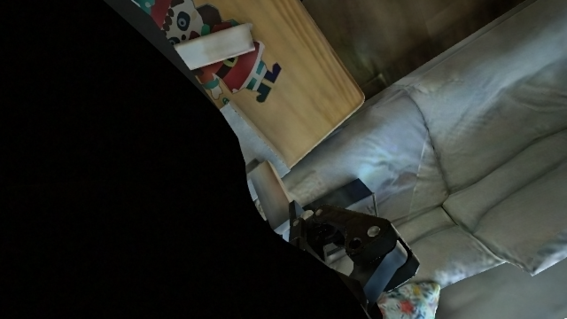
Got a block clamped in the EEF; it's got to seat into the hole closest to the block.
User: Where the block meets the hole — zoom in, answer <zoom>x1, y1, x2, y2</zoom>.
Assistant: <zoom>210, 110, 330, 230</zoom>
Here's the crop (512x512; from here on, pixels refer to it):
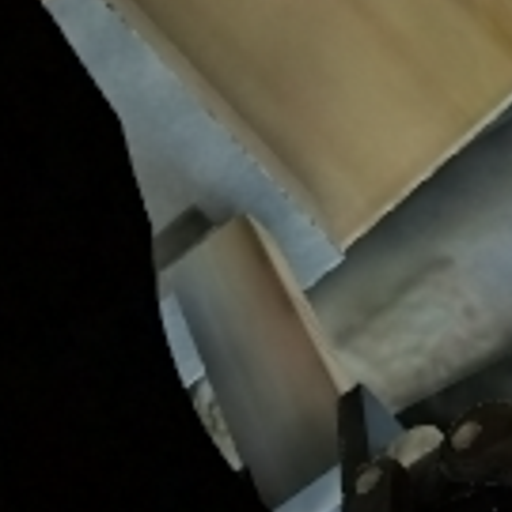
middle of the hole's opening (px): [174, 255]
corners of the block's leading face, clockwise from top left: [164, 270], [243, 209], [273, 235], [197, 294]
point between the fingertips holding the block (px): [322, 463]
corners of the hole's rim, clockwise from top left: [116, 268], [193, 202], [232, 242], [157, 306]
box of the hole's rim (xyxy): [116, 202, 232, 306]
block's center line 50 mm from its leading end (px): [286, 398]
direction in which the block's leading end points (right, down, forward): [-0.37, -0.62, 0.69]
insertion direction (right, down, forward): [-0.14, -0.34, 0.93]
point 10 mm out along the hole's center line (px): [175, 270]

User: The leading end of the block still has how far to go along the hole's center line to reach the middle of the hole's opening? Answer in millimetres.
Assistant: Unclear at this size: probably 0 to 22 mm. A closer look would settle it.
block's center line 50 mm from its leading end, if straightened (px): [231, 344]
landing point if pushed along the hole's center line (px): [218, 247]

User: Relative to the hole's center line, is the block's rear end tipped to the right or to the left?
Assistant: right

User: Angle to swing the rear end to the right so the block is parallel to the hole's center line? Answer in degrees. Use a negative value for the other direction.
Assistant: -14

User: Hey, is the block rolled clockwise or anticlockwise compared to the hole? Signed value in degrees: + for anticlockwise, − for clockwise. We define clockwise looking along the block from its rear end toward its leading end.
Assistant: -2

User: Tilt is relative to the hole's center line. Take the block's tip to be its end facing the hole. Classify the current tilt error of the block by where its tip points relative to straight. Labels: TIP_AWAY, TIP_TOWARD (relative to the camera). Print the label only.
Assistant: TIP_TOWARD

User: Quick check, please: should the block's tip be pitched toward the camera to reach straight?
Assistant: No

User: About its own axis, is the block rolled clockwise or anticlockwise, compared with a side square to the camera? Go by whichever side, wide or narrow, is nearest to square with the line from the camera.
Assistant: anticlockwise

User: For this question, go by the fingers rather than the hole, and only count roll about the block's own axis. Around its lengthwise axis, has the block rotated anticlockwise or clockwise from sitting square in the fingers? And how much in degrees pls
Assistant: clockwise, 1°
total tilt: 25°
